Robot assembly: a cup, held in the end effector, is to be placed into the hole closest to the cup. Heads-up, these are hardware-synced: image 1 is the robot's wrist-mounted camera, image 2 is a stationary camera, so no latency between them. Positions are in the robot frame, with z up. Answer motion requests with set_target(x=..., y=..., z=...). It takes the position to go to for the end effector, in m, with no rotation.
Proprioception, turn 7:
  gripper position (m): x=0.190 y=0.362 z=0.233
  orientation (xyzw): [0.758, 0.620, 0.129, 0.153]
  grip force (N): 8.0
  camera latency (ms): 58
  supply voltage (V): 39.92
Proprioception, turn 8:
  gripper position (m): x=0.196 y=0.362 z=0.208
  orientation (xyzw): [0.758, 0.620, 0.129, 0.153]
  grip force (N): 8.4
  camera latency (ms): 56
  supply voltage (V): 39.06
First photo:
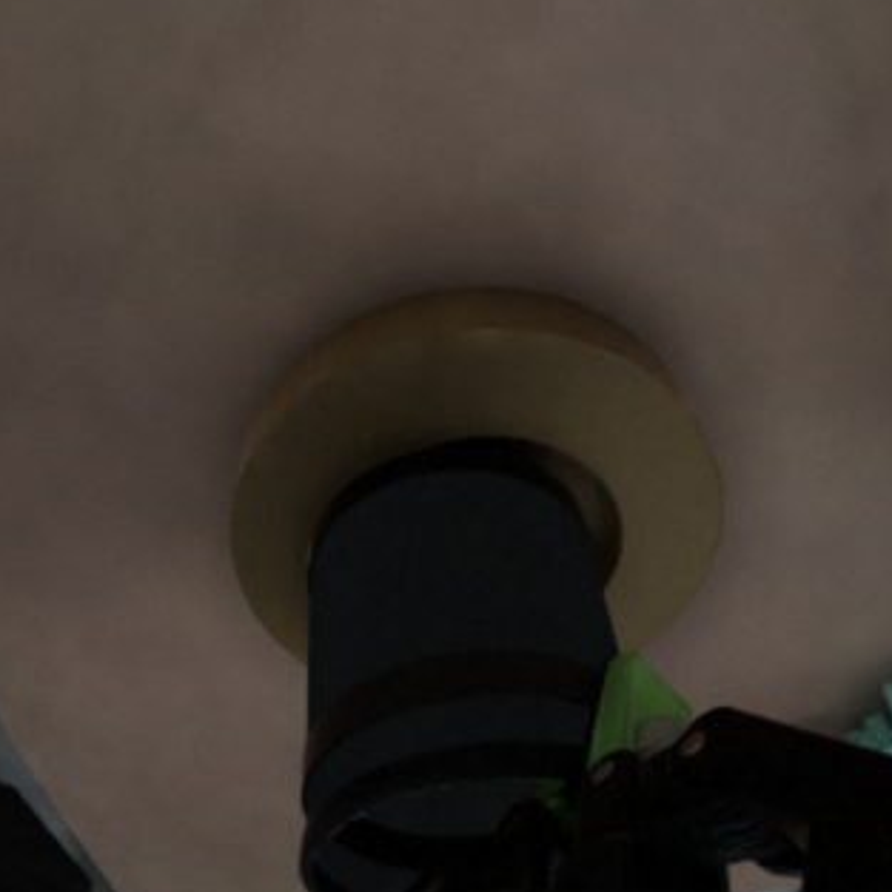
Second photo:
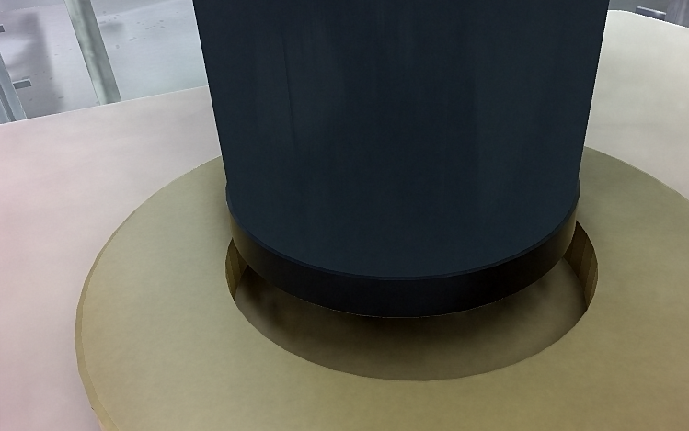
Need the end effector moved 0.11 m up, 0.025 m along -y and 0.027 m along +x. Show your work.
Now at x=0.196 y=0.362 z=0.208
Move by x=0.027 y=-0.025 z=0.110
x: 0.196 + 0.027 = 0.223
y: 0.362 - 0.025 = 0.337
z: 0.208 + 0.110 = 0.318
So: set_target(x=0.223, y=0.337, z=0.318)
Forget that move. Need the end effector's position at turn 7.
x=0.190 y=0.362 z=0.233
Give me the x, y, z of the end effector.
x=0.196 y=0.362 z=0.208
